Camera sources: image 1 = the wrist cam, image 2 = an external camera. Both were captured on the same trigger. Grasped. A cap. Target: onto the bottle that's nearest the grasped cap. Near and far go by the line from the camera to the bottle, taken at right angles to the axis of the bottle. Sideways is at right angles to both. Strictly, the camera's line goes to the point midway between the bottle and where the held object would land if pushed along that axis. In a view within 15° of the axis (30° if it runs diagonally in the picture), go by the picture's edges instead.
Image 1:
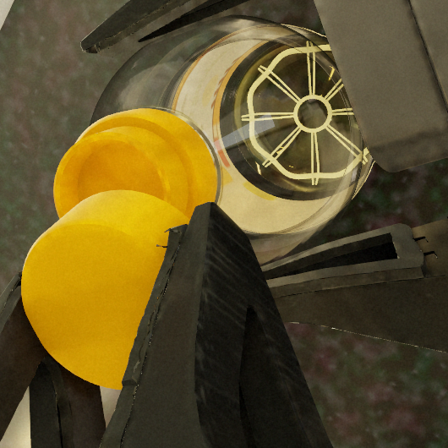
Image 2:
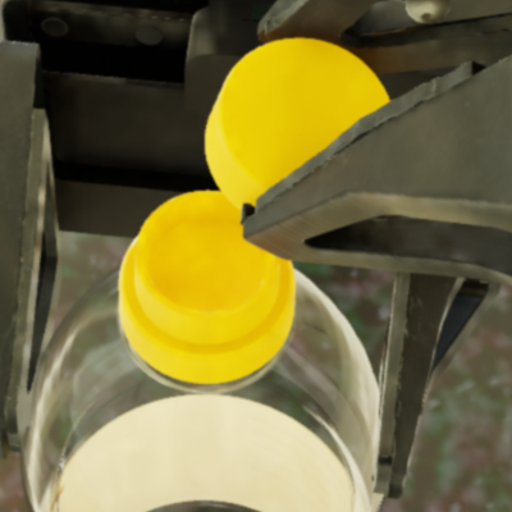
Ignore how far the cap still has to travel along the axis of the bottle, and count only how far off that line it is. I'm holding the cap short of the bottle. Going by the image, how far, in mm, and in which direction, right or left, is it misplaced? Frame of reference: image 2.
13.6 mm, right

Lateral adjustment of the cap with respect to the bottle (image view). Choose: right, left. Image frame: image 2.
Left

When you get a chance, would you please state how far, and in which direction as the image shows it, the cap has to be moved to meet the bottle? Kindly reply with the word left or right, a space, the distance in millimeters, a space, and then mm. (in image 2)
left 13.6 mm

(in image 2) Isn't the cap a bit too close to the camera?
No

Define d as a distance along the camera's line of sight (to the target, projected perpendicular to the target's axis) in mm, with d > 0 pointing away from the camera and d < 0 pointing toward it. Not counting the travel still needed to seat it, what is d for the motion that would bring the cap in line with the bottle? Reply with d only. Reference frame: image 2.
-8.4

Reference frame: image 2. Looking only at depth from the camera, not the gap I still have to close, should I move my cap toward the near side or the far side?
Toward the near side.

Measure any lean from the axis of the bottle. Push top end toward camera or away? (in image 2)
away

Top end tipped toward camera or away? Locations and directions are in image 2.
toward

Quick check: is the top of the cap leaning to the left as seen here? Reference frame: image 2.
No.
